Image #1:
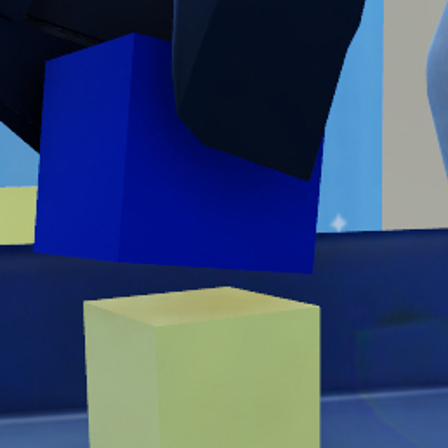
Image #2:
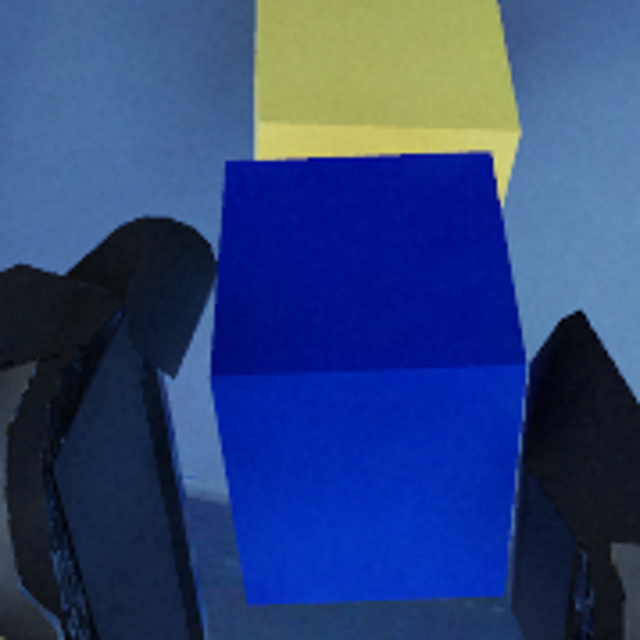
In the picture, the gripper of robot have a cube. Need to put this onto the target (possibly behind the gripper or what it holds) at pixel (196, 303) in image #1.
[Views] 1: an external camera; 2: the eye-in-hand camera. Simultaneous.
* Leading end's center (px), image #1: (172, 263)
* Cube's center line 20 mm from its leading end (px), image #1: (181, 136)
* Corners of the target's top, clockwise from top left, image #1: (81, 301), (227, 286), (321, 305), (154, 325)
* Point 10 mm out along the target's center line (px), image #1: (195, 240)
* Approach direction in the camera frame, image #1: [0.02, 0.99, 0.15]
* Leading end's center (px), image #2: (362, 283)
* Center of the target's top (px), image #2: (378, 220)
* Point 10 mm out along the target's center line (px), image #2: (383, 288)
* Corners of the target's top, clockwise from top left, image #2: (257, 122), (523, 131), (479, 302), (253, 297)
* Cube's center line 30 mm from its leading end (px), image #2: (372, 497)
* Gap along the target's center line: 6.6 mm
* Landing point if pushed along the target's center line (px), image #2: (360, 239)
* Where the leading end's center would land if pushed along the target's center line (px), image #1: (173, 303)
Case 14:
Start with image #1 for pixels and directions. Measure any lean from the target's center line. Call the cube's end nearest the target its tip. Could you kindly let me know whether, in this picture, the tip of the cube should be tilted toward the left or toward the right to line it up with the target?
The tip should be tilted toward the right.
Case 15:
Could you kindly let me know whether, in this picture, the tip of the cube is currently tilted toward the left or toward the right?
The tip is tilted toward the left.
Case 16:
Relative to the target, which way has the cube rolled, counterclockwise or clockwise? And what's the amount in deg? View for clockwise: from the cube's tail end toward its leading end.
Counterclockwise, 6 deg
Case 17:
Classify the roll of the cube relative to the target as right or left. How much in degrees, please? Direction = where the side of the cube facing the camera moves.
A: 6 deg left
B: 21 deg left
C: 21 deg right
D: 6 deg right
D
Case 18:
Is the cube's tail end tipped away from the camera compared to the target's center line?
Yes
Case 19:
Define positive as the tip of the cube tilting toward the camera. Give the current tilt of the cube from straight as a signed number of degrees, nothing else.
5
